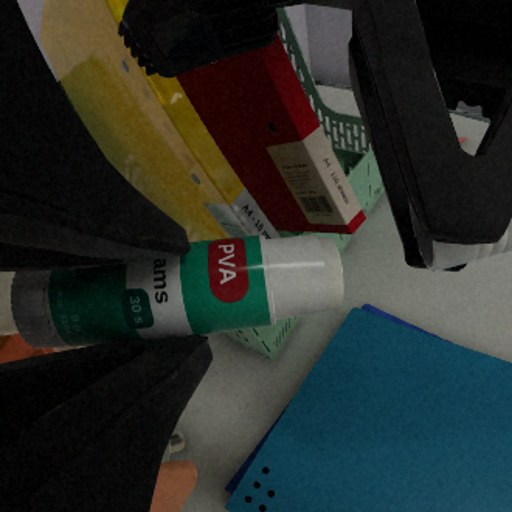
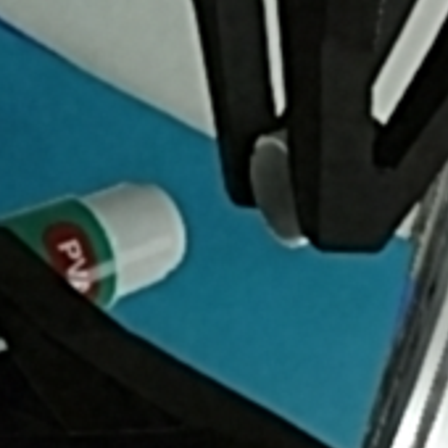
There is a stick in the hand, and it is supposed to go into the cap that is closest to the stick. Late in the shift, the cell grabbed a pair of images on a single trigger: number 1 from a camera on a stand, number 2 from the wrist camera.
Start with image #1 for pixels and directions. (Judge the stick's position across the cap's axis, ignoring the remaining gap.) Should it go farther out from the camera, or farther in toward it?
Farther in toward the camera, 6 mm.
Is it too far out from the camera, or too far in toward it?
Too far out from the camera, 6 mm.
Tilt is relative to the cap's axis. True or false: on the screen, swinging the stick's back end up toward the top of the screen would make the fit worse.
True
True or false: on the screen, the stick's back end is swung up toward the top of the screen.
True
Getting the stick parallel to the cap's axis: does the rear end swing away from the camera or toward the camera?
away
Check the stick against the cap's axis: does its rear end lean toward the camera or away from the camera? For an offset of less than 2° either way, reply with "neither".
toward
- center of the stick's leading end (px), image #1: (335, 271)
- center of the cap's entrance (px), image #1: (421, 227)
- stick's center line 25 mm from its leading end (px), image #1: (225, 285)
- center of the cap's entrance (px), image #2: (278, 191)
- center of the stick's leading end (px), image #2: (156, 226)
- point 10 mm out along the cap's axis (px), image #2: (226, 205)
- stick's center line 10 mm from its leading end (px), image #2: (110, 243)
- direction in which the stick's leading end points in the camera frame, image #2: [0.83, -0.23, 0.51]
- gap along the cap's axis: 20 mm
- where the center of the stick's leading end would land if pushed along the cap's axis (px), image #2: (259, 198)
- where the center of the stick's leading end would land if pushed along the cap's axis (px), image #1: (421, 250)
